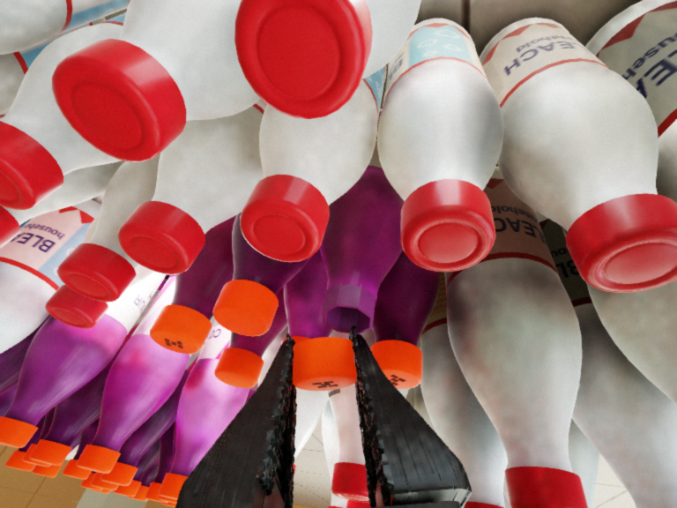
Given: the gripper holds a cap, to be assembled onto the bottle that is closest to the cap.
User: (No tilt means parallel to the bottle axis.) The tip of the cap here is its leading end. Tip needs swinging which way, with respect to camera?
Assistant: Away from the camera.
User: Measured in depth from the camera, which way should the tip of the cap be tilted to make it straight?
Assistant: Away from the camera
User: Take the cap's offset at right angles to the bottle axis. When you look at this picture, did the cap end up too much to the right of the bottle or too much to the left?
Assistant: left
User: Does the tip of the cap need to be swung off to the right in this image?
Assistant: Yes.
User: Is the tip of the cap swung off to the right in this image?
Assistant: No.
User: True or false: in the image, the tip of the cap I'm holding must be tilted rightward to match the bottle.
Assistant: True
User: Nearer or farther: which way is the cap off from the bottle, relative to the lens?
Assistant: Farther
